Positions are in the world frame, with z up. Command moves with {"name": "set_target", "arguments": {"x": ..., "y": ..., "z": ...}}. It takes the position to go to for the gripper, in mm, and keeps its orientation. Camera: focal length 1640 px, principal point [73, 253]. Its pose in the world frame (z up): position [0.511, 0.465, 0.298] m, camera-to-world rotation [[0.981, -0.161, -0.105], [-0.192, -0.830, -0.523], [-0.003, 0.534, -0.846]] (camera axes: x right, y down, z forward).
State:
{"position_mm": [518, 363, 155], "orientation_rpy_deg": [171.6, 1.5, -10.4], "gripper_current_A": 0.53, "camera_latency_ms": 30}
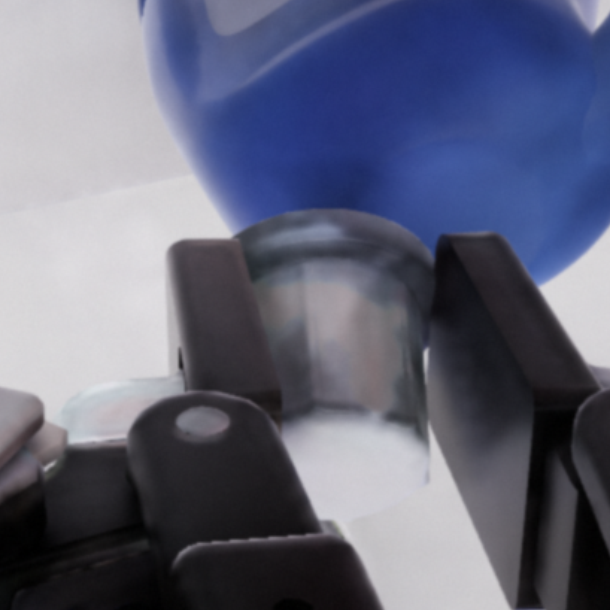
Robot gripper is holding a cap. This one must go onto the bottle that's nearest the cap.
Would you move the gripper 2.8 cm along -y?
{"name": "set_target", "arguments": {"x": 518, "y": 335, "z": 155}}

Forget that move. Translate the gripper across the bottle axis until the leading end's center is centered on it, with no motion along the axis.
{"name": "set_target", "arguments": {"x": 535, "y": 360, "z": 155}}
